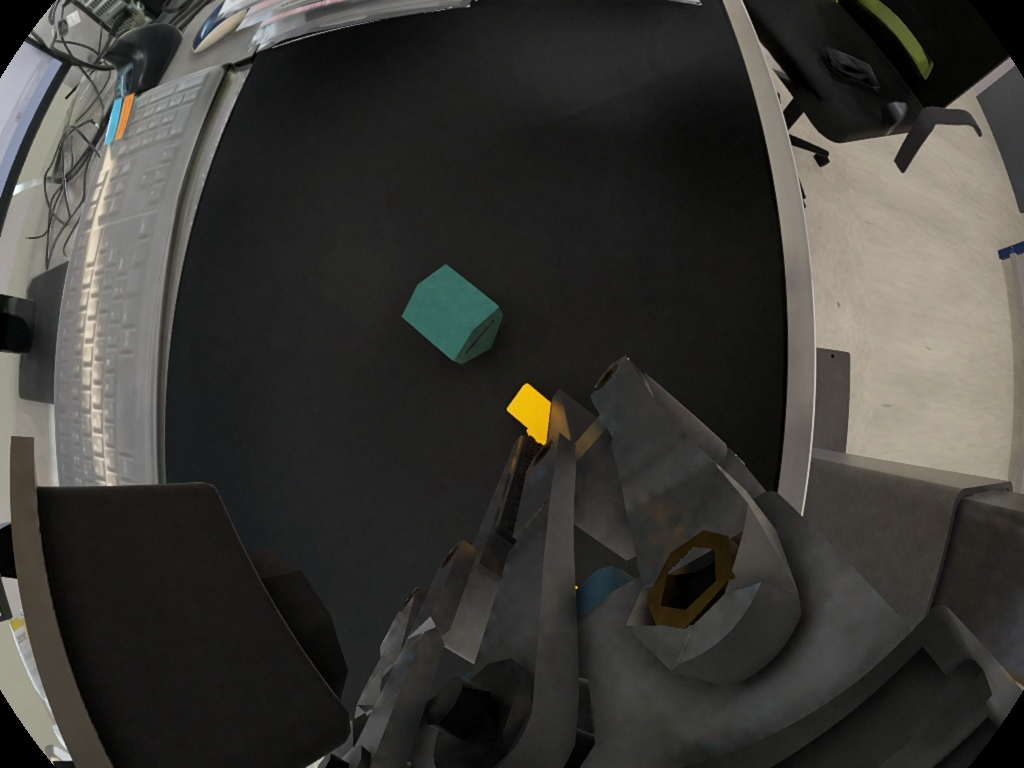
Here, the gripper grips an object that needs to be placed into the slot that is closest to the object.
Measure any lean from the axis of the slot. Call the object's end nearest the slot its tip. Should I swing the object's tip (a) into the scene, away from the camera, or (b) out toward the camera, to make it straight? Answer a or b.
b
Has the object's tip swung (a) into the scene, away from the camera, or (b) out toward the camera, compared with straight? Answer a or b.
a
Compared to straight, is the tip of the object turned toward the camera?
No
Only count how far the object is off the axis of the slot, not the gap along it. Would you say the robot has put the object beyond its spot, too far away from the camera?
Yes
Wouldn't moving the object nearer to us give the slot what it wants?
Yes
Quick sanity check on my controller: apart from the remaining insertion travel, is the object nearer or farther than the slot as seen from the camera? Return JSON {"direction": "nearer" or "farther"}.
{"direction": "farther"}
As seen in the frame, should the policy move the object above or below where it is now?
Above
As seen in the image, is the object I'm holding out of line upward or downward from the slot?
downward
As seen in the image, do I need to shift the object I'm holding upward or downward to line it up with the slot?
upward
